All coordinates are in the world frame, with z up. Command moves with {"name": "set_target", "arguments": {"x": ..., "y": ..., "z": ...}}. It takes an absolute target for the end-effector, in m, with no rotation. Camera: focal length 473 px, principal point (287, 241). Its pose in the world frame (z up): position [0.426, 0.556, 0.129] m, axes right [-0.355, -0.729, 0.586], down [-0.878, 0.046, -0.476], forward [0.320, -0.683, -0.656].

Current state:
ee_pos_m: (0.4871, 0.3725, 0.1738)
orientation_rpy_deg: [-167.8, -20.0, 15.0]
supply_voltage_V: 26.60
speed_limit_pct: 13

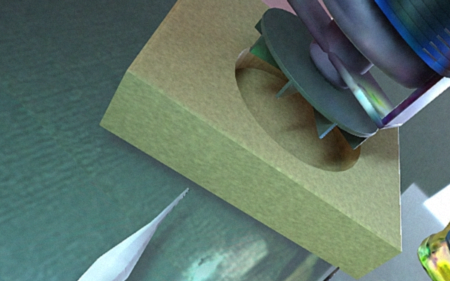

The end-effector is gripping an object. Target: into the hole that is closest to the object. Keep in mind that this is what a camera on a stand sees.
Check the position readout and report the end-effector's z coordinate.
0.1738
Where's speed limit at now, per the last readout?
13%
